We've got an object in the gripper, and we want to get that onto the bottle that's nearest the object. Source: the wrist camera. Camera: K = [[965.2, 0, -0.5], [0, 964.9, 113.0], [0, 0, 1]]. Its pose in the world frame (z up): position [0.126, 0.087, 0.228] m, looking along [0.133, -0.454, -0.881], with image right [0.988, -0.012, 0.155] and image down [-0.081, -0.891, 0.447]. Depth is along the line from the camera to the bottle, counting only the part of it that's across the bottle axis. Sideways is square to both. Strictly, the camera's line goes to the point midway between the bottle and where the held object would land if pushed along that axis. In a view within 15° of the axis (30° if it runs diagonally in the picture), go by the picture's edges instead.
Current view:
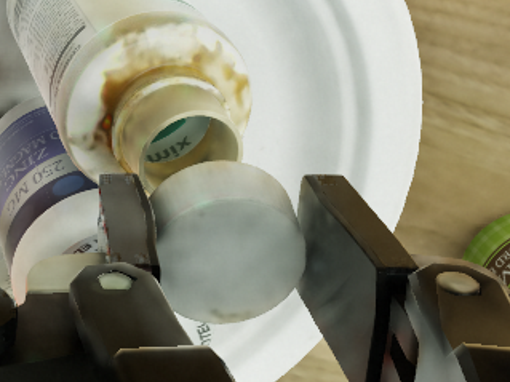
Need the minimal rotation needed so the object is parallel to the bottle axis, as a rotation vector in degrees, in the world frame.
[-2, 10, 0]

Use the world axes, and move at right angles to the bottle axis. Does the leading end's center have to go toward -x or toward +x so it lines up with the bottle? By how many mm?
+x, 2.8 mm

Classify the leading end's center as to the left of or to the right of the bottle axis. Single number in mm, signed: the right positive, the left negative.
-3.0
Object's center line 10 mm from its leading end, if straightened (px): (236, 257)
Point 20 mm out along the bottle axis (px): (229, 215)

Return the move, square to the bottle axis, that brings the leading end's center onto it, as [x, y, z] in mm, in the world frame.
[2.8, 1.1, 0.0]
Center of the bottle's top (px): (191, 159)
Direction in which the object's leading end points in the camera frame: [0.01, -0.49, 0.87]
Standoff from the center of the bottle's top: 20.8 mm
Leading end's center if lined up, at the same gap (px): (230, 217)
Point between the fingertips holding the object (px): (214, 223)
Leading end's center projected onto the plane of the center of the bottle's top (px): (177, 166)

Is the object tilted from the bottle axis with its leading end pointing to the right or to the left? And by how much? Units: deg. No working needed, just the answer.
Right, 9°
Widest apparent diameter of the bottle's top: 110 px
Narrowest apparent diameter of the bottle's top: 90 px
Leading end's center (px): (215, 224)
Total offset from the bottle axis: 3.0 mm
